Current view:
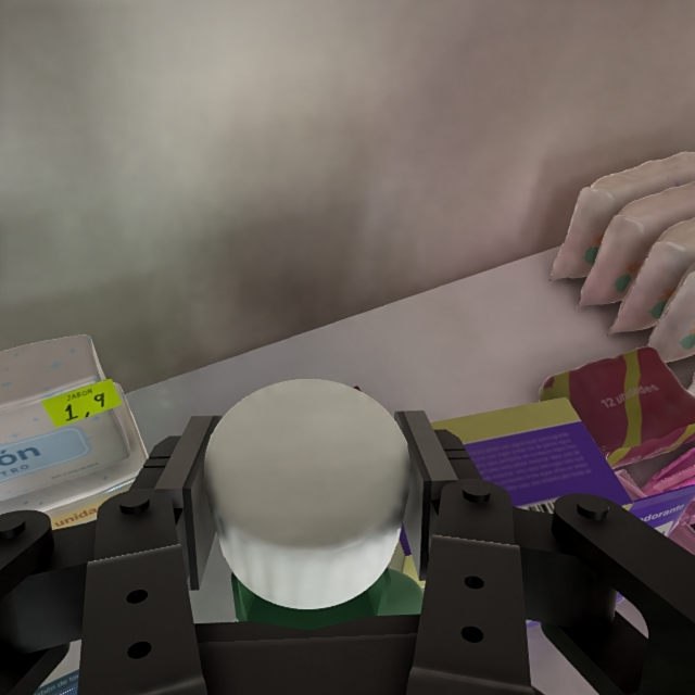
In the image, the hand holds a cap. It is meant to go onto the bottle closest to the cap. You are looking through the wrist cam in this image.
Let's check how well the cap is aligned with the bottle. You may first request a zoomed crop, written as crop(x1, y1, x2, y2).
crop(120, 300, 490, 670)
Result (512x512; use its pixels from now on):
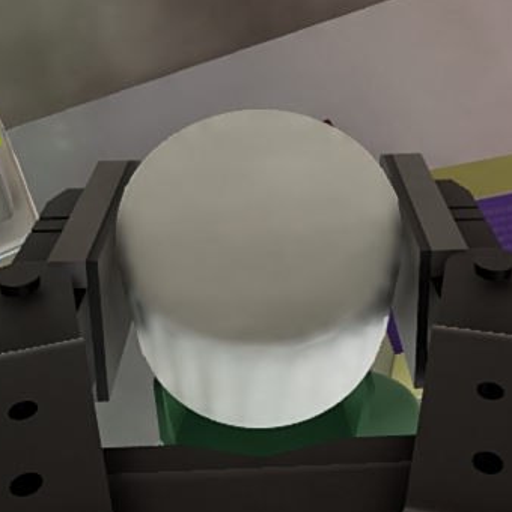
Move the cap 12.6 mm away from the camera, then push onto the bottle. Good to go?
Not yet. That move goes the wrong way. Swing the cap's upper end 4° away from the camera, pivoting on its leading end. Move the cap 12.6 mm towards the camera. Then slide it straight on.
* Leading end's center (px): [262, 306]
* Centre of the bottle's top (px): [264, 386]
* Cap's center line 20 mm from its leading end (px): [262, 256]
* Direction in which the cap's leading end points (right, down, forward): [-0.05, 0.62, 0.78]
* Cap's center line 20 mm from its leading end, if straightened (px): [261, 248]
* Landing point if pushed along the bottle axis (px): [262, 317]
